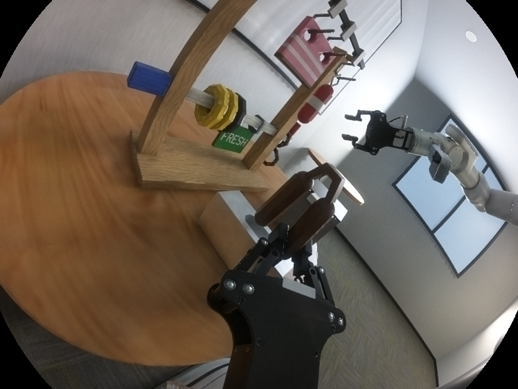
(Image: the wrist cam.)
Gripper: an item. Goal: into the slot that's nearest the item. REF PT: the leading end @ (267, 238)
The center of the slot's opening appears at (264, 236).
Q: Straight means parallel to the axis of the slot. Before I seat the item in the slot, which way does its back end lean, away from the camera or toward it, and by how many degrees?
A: Toward the camera, by 5 degrees.
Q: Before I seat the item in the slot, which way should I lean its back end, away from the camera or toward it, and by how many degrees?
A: Away from the camera, by 5 degrees.
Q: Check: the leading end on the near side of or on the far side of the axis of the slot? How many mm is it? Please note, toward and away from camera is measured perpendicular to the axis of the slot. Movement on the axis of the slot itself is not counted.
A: 4.4 mm to the near side
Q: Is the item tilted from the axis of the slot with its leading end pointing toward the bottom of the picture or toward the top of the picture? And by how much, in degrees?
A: 0 degrees
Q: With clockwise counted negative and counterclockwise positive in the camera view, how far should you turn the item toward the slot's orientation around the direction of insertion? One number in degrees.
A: +9°
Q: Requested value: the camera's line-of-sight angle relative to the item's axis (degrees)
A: 52
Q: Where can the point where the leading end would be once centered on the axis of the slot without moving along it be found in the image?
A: (267, 234)
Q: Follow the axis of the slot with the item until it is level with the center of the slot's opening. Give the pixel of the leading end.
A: (265, 241)
